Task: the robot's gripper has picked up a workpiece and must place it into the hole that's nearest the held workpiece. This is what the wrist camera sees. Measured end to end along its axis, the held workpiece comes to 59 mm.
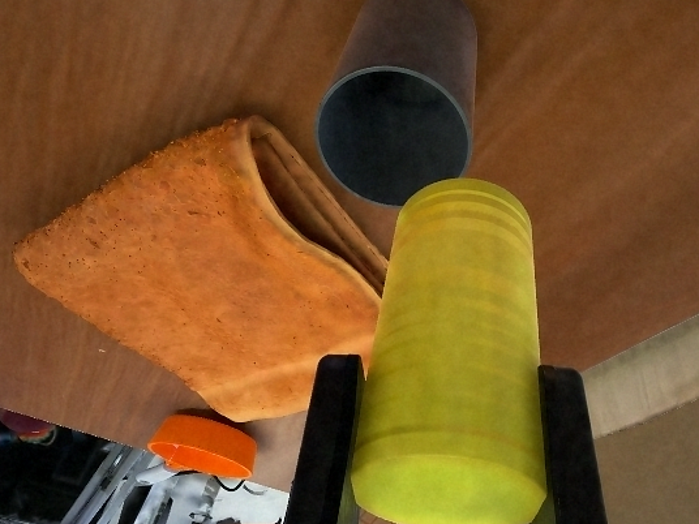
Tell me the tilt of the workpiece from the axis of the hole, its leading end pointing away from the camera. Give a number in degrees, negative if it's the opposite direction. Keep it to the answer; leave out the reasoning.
2

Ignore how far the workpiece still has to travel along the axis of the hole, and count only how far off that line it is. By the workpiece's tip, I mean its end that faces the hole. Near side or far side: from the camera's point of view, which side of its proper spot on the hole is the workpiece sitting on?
Near side

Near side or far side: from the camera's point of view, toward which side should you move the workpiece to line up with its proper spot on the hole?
Far side

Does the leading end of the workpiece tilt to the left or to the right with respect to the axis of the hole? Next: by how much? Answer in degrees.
0°

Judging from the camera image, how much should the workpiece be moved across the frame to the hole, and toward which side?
20 mm toward the left

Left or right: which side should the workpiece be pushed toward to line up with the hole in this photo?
left

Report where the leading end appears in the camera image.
(462, 234)

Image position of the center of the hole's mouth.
(392, 146)

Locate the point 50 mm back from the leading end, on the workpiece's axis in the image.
(449, 443)

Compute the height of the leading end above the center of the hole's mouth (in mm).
39 mm

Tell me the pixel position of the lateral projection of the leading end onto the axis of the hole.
(370, 244)

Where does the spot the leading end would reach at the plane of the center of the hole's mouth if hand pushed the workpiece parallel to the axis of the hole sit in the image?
(469, 134)

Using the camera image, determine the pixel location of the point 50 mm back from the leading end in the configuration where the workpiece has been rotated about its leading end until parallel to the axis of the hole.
(448, 447)
